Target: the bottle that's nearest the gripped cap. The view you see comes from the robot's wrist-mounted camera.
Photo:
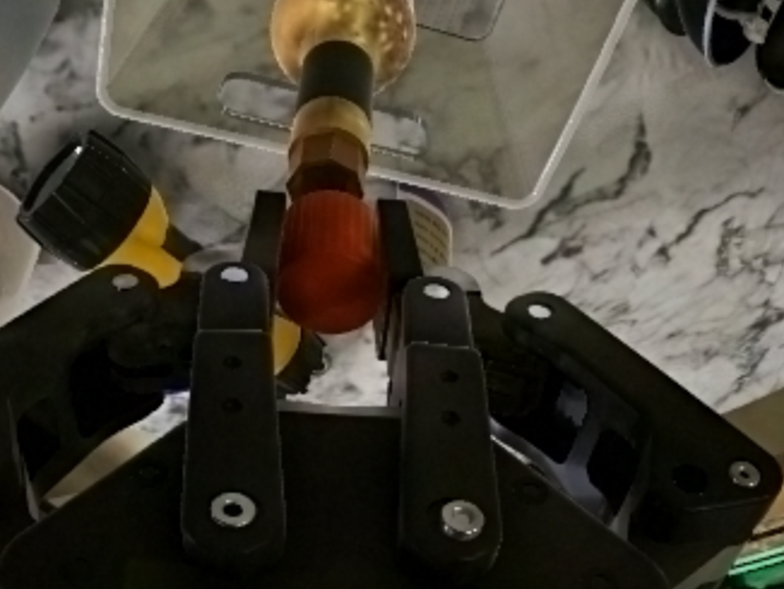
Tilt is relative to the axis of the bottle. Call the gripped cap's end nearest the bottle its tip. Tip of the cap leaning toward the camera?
No

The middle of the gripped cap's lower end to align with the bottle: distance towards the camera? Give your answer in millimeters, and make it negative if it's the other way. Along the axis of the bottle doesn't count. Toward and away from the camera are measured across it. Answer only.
3

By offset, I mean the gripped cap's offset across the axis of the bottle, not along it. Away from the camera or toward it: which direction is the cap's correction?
Toward the camera.

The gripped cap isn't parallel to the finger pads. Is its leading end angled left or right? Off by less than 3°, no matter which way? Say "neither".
neither
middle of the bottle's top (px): [325, 190]
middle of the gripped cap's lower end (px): [330, 233]
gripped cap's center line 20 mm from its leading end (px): [328, 286]
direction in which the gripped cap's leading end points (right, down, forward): [-0.03, -0.52, 0.85]

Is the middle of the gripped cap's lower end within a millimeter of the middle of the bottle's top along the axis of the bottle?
no
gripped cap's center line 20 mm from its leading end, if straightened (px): [325, 296]
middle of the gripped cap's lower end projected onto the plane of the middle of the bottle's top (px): [333, 201]
